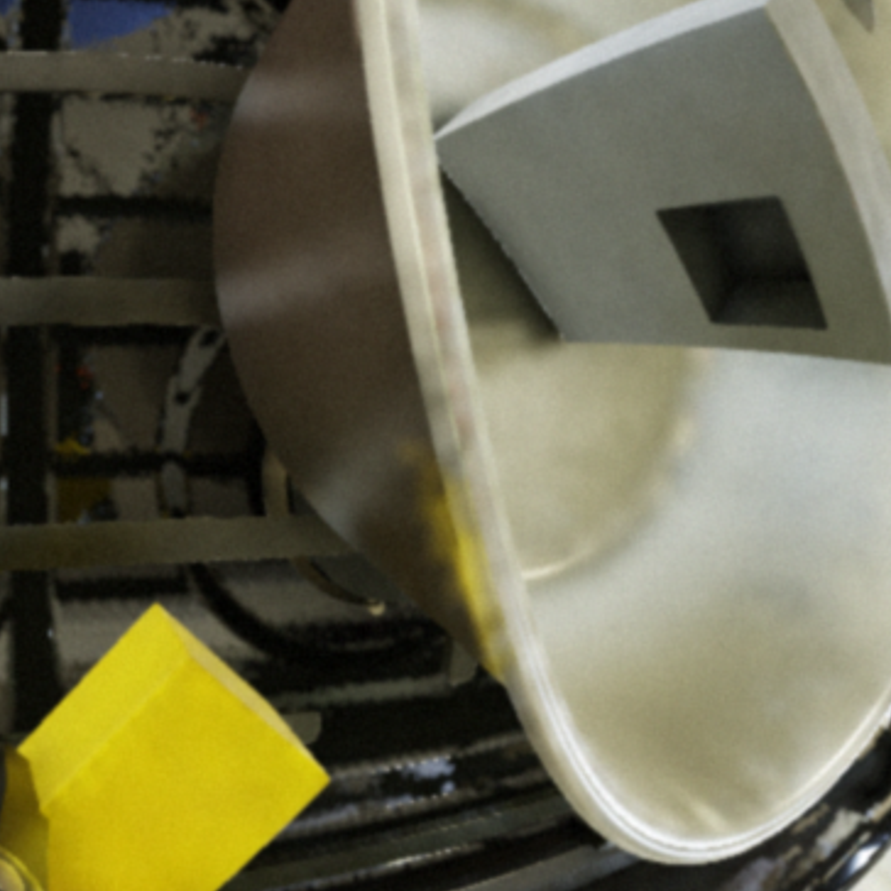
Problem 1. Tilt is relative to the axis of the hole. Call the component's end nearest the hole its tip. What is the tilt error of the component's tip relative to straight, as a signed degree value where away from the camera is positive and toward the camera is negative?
+3°
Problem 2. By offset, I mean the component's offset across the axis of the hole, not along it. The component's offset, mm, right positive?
-19 mm
